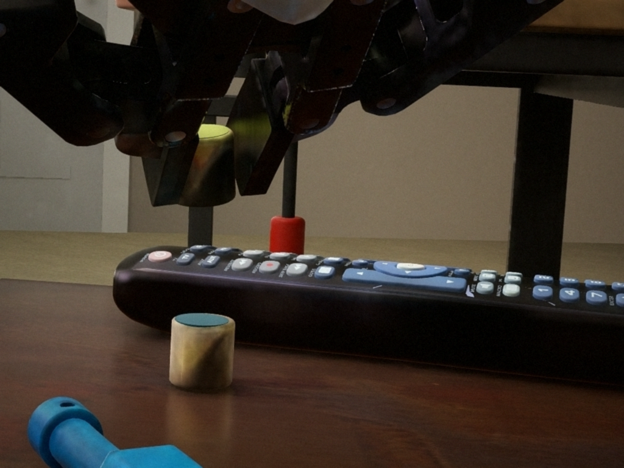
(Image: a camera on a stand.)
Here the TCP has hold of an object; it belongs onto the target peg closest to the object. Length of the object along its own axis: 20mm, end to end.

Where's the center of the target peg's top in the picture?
(203, 318)
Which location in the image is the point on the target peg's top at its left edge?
(171, 317)
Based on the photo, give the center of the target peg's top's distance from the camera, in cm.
32.2 cm
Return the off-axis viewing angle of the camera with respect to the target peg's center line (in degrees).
78°
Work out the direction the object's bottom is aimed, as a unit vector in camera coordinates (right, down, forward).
[0.01, 0.94, 0.33]
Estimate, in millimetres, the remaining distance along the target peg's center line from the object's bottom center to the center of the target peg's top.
34.9 mm
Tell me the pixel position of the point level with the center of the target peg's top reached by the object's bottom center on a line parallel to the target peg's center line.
(197, 320)
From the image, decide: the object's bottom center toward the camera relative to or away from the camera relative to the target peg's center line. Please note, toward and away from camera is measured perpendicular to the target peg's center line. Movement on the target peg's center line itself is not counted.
Toward
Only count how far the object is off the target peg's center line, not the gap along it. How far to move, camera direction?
2.8 mm away from the camera.
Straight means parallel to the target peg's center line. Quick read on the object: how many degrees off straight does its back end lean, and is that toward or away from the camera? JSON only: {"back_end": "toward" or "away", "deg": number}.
{"back_end": "toward", "deg": 11}
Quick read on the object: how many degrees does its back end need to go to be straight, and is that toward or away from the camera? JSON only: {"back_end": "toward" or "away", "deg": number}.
{"back_end": "away", "deg": 11}
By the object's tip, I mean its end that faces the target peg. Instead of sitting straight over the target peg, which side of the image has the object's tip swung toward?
Right
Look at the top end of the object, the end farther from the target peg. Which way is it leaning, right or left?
Left
